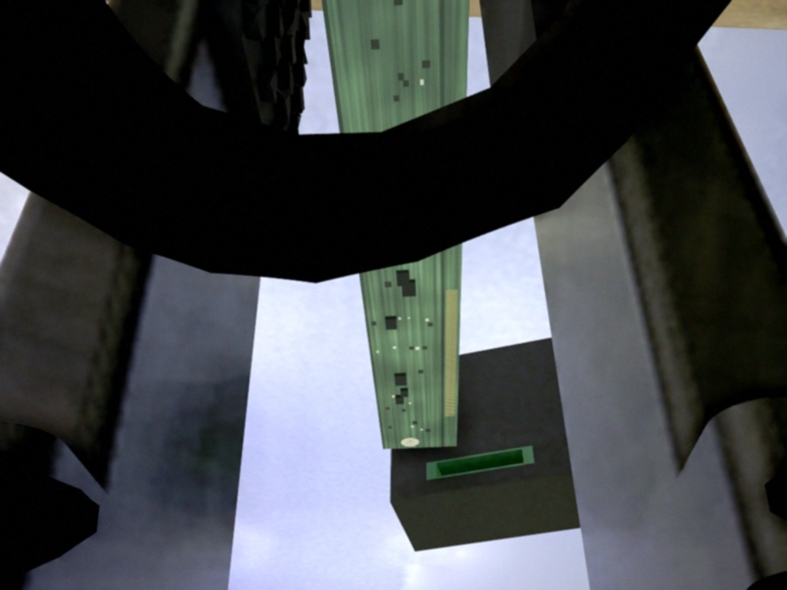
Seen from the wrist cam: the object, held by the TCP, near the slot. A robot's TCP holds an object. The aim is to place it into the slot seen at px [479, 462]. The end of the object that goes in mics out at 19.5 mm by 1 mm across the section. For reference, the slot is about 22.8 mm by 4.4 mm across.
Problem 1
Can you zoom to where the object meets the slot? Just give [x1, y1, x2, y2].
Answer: [230, 170, 580, 520]
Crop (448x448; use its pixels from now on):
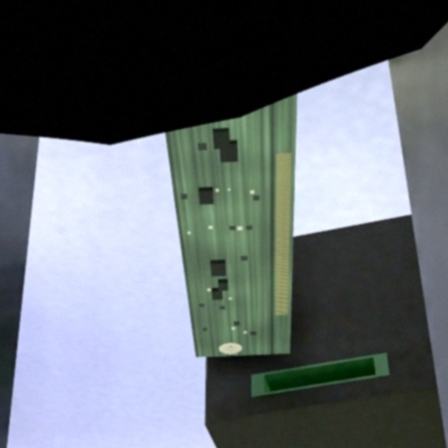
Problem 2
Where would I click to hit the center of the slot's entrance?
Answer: (318, 374)
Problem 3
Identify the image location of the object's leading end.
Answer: (242, 353)
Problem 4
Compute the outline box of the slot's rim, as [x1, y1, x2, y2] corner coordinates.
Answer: [263, 357, 375, 392]
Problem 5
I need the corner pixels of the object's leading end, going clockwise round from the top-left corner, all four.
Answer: (195, 352), (289, 348), (289, 353), (195, 357)
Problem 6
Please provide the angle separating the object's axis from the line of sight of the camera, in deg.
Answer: 26°
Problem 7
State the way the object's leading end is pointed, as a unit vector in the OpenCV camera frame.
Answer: [0.05, 0.59, 0.81]
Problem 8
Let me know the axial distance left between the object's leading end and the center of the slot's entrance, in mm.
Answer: 4 mm
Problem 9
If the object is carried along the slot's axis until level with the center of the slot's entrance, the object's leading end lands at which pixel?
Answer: (247, 363)
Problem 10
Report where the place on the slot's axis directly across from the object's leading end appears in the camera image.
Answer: (315, 364)
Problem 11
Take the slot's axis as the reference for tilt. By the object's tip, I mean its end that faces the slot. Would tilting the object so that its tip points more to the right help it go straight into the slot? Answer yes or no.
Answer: yes
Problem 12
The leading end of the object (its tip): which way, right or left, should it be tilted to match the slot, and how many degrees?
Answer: Right, 9°
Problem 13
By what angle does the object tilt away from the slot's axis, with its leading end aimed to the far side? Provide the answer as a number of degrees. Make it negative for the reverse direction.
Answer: 15
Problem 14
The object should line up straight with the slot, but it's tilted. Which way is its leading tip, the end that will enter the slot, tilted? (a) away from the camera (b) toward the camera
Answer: a
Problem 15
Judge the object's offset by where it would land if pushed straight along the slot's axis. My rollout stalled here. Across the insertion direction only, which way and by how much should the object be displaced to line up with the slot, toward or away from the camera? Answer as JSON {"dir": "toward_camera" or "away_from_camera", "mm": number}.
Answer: {"dir": "toward_camera", "mm": 10}
